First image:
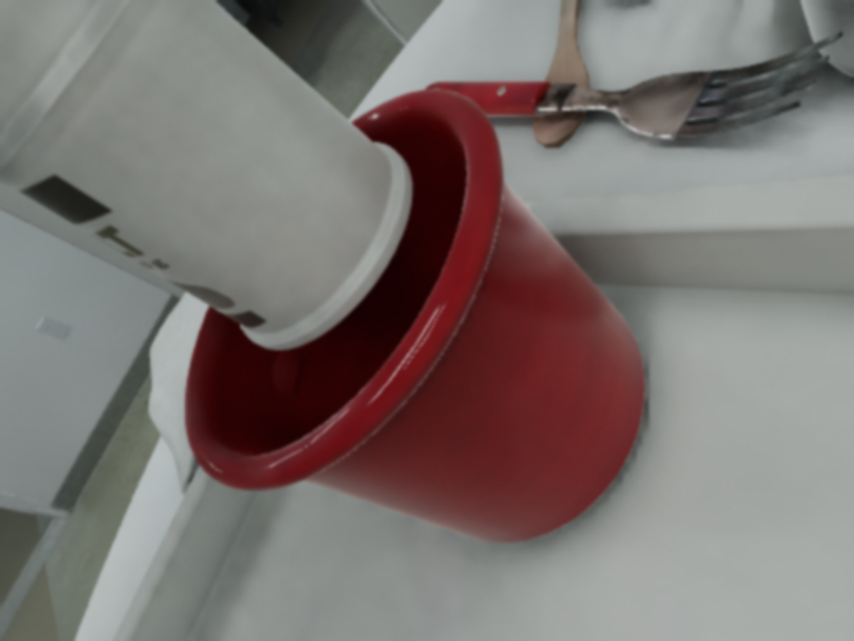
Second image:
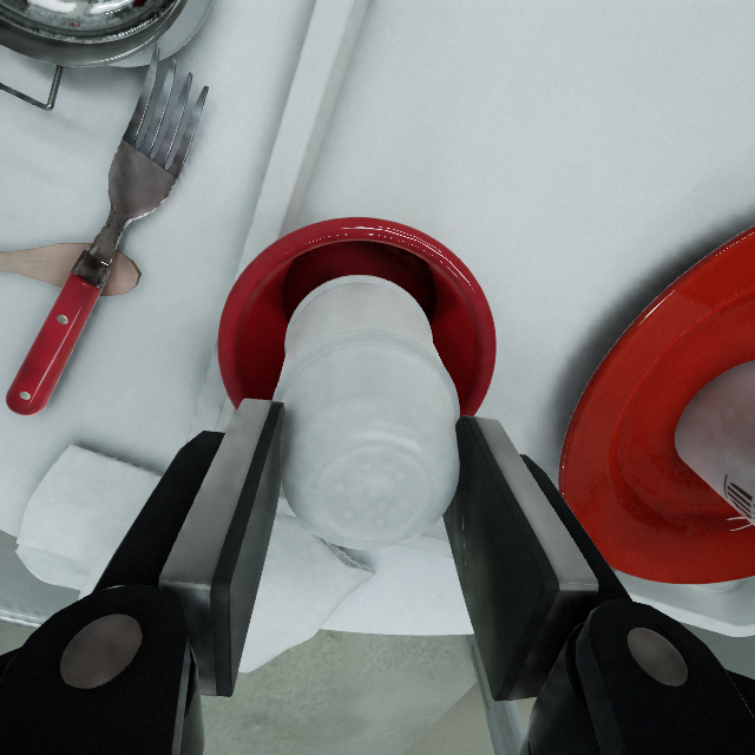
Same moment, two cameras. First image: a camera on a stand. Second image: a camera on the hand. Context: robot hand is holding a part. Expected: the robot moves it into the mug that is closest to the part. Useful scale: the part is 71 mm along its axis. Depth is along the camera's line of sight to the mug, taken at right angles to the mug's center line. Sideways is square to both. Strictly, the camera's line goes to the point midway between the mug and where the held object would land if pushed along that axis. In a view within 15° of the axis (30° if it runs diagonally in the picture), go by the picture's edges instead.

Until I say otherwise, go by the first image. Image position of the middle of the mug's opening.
[312, 263]
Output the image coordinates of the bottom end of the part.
[323, 245]
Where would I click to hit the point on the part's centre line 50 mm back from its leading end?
[55, 49]
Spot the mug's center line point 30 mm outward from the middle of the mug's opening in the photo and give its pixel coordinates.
[178, 176]
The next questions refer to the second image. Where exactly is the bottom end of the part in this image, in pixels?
[359, 348]
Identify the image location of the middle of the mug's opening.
[357, 366]
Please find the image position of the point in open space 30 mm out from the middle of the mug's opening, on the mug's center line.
[359, 414]
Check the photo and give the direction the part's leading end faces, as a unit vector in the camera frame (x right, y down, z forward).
[-0.07, -0.39, 0.92]
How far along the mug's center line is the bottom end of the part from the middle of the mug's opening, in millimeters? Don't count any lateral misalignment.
3 mm
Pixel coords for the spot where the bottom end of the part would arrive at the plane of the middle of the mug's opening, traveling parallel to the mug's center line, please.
[359, 345]
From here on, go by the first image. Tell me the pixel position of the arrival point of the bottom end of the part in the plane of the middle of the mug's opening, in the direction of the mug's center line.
[334, 253]
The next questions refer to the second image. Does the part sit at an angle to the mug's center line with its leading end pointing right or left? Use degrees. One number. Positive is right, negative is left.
-1
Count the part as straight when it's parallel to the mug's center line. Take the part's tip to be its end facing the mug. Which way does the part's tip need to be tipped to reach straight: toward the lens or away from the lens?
Toward the lens, by 4°.
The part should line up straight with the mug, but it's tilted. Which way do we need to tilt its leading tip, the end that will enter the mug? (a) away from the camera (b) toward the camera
b
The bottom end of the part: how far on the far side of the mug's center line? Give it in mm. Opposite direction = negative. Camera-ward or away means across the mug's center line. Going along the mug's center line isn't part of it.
-7
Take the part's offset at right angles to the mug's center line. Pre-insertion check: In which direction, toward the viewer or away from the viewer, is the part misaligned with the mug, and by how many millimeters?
Toward the viewer, 7 mm
